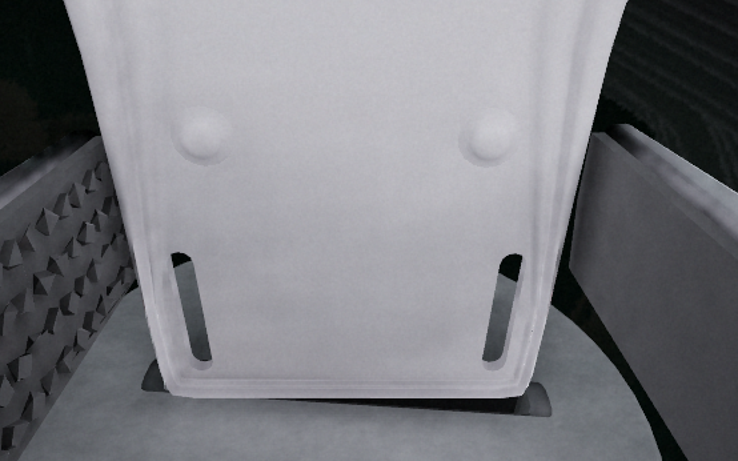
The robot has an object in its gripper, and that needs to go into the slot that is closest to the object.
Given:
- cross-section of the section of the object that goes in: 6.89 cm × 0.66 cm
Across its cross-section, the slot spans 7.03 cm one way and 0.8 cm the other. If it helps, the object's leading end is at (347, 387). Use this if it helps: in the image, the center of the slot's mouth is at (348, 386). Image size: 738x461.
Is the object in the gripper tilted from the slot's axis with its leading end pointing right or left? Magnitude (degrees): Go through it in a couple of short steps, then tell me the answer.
Leading end at (347, 387)
50 mm back along its center line: (346, 135)
If it were straight, that would be at (366, 138)
The difference has a component of 20.7 px left
At about 6.81 px/mm, that's 20.7 / 6.81 = 3.0 mm
Its tail end leans asin(3.0 / 50) = 3° that way, so its leading end points right
Final answer: 3° right
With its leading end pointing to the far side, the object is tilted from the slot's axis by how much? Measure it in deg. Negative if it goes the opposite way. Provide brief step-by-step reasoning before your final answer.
Leading end at (347, 387)
50 mm back along its center line: (346, 135)
If it were straight, that would be at (366, 138)
The difference has a component of 1.8 px to the far side
At about 2.52 px/mm, that's 1.8 / 2.52 = 0.7 mm
Its tail end leans asin(0.7 / 50) = 1° that way, so its leading end points to the near side
Final answer: -1
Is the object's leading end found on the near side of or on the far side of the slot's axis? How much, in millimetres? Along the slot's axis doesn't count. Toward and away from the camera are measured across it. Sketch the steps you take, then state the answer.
Leading end at (347, 387), slot at (348, 386)
Gap along the axis ≈ 2.6 mm
Pushed straight in, it lands at (346, 397)
Its miss has a component of 11.5 px to the near side
Scale that way ≈ 3.95 px/mm
Offset = 11.5 / 3.95 = 2.9 mm
Final answer: 2.9 mm to the near side
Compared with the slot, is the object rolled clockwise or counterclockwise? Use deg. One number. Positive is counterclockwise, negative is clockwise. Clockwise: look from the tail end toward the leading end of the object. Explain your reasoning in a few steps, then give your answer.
Across its leading end, its midline runs from (175, 387) to (518, 387)
Matched to the slot, that would run from (177, 384) to (519, 391)
So it's rolled about 1° counterclockwise
Final answer: 1
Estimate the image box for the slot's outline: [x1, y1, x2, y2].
[160, 359, 533, 414]
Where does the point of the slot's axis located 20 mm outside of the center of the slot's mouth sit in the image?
(355, 304)
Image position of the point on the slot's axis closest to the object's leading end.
(349, 376)
